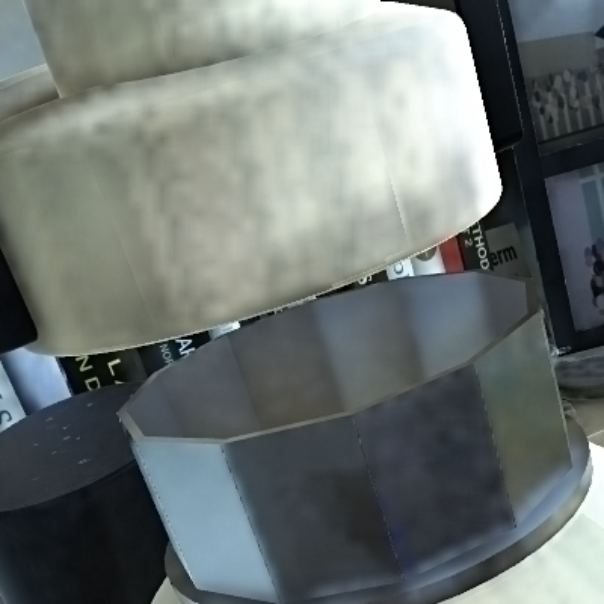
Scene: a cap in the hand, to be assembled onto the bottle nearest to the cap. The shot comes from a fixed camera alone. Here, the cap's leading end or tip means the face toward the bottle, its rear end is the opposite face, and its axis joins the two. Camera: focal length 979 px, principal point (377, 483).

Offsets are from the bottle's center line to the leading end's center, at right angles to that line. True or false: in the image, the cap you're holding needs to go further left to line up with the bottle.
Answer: False
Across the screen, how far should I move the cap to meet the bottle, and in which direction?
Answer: 5.2 mm to the right
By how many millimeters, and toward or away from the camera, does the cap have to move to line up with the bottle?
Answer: 3.2 mm toward the camera.
